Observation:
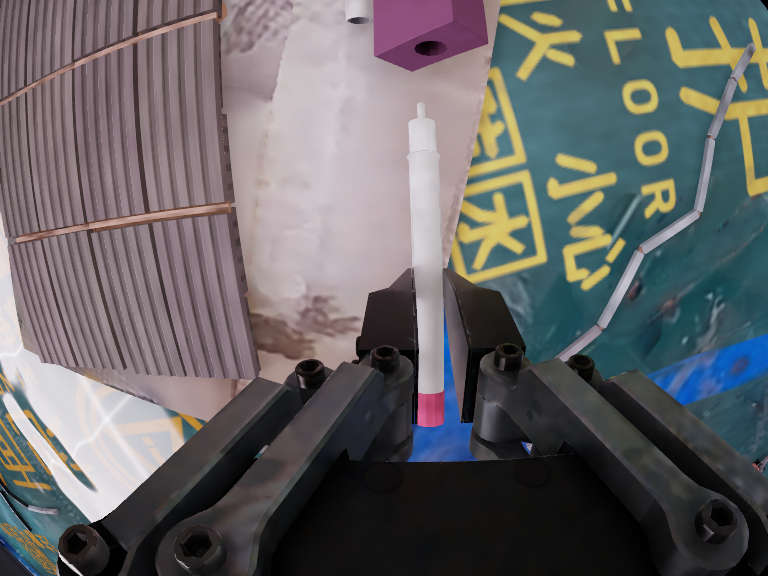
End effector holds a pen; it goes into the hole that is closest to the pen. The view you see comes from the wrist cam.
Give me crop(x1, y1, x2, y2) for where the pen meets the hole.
crop(300, 0, 570, 270)
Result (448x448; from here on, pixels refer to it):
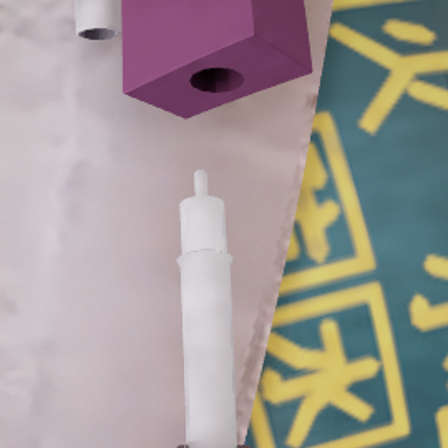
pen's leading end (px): [200, 169]

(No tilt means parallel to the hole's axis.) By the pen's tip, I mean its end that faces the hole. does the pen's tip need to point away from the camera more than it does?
no

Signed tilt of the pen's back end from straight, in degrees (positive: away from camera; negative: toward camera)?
-4°
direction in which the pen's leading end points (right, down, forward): [-0.03, -1.00, -0.01]
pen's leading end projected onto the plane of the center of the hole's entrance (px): [195, 75]
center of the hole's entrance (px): [217, 80]

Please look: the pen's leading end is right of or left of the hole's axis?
left
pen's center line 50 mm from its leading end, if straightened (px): [206, 395]

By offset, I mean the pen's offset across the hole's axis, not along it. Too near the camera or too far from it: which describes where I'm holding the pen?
Too near the camera.

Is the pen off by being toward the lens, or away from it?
Toward the lens, 3 mm.
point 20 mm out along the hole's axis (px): [221, 156]
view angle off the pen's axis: 64°
